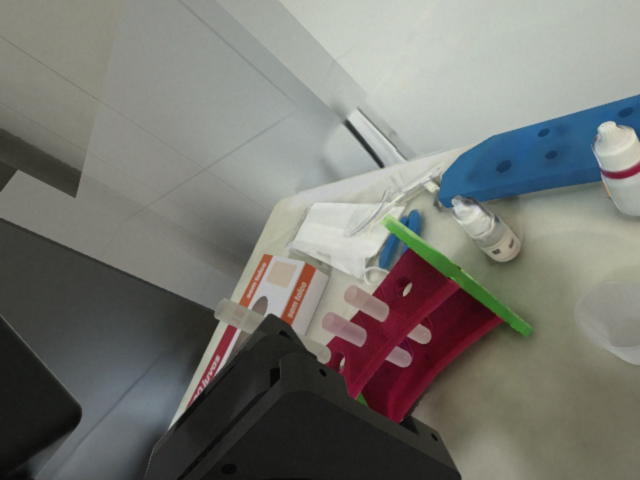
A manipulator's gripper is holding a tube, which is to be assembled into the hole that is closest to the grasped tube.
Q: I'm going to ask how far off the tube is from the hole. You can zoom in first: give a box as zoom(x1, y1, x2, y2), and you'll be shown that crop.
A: zoom(270, 310, 370, 410)
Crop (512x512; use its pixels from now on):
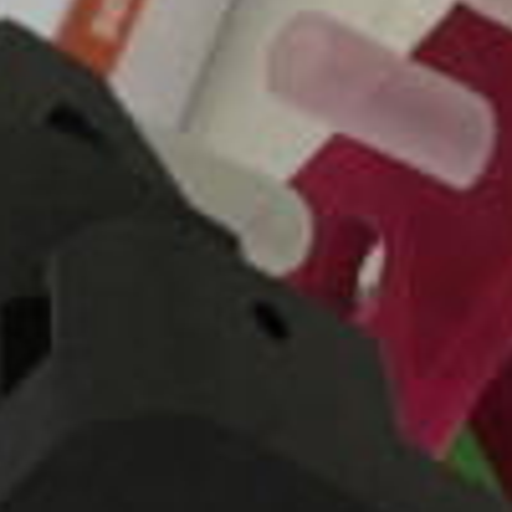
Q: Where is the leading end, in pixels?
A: (299, 244)
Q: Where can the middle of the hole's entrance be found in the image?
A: (341, 263)
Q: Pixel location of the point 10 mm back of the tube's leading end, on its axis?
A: (237, 215)
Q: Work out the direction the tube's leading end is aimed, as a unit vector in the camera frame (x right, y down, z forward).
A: [0.72, 0.49, 0.48]
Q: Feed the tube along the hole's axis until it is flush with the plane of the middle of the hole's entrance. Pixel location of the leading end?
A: (357, 270)
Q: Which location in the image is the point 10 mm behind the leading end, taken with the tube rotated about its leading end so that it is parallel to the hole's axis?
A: (237, 217)
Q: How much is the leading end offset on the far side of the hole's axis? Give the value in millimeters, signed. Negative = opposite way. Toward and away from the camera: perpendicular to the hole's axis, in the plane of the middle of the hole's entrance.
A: -3.1
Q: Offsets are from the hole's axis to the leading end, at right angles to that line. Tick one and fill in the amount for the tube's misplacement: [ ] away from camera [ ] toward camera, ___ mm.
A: Toward camera, 3.1 mm
